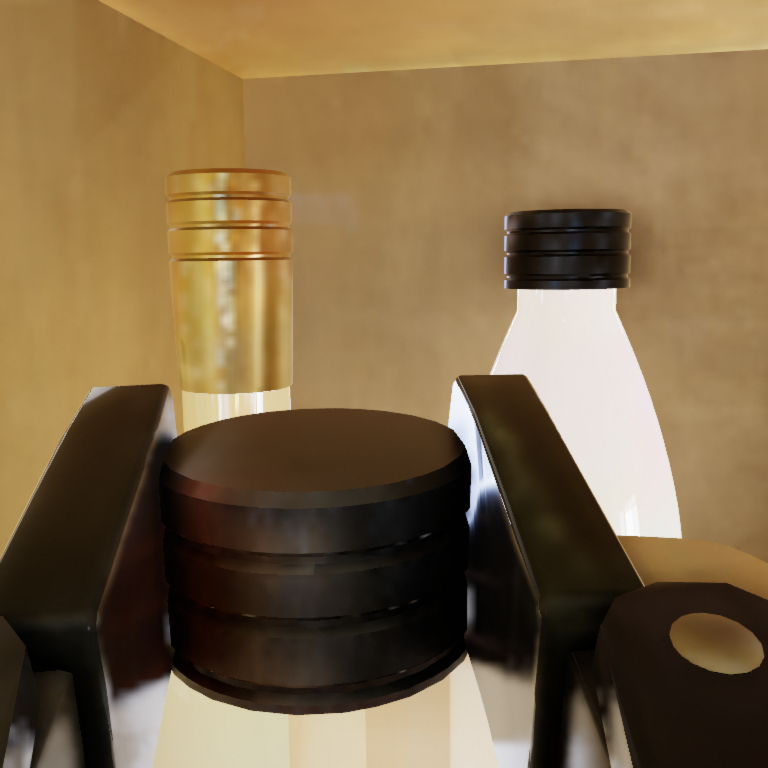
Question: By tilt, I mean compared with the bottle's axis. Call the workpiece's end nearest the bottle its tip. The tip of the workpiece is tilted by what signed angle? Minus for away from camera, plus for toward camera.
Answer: -4.1°

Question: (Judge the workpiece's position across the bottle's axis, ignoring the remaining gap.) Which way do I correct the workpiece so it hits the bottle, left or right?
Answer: right

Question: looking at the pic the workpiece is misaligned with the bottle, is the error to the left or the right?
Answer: to the left
